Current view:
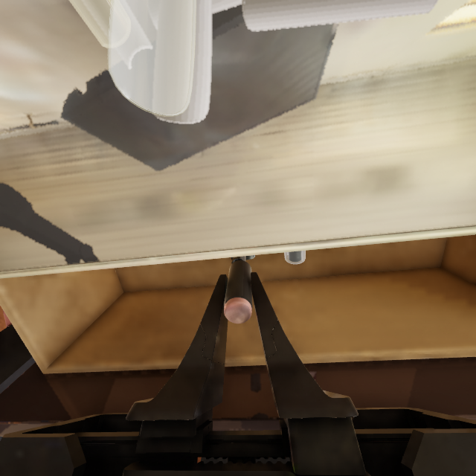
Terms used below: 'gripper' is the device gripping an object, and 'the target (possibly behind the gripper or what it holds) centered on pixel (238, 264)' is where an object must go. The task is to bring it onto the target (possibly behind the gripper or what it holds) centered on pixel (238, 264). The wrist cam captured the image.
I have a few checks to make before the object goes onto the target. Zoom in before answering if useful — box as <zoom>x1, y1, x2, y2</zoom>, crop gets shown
<zoom>200, 210, 300, 310</zoom>
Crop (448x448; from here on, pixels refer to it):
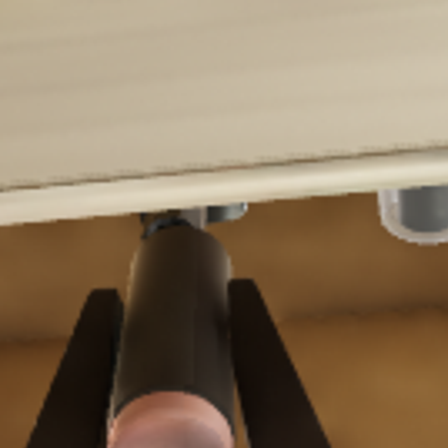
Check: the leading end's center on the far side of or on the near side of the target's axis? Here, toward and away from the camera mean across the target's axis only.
Near side
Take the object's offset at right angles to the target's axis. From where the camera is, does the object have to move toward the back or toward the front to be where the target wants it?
back
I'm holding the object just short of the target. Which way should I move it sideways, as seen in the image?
Left.
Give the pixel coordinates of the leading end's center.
(181, 270)
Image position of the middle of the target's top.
(172, 244)
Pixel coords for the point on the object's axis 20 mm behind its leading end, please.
(177, 336)
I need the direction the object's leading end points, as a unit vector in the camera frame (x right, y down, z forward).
[0.04, -0.35, 0.94]
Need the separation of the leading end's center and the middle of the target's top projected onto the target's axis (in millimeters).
25 mm
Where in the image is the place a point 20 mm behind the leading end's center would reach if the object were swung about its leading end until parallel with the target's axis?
(175, 334)
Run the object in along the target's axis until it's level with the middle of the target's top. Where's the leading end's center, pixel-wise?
(187, 208)
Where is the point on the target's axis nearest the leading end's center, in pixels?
(164, 310)
